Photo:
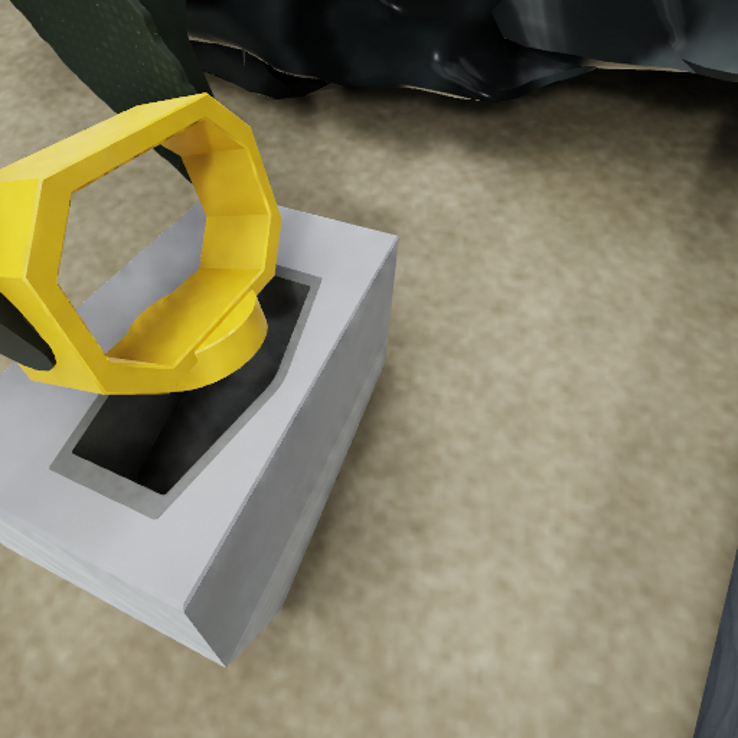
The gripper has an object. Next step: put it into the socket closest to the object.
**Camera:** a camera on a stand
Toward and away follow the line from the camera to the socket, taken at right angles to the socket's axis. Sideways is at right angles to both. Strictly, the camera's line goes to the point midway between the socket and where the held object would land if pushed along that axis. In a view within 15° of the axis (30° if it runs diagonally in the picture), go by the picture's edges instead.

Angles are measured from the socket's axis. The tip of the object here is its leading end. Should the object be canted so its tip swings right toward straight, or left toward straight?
Left
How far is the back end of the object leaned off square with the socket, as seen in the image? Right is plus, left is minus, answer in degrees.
-9°
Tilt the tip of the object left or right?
Left
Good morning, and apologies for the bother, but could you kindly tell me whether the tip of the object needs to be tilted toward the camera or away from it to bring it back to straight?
Away
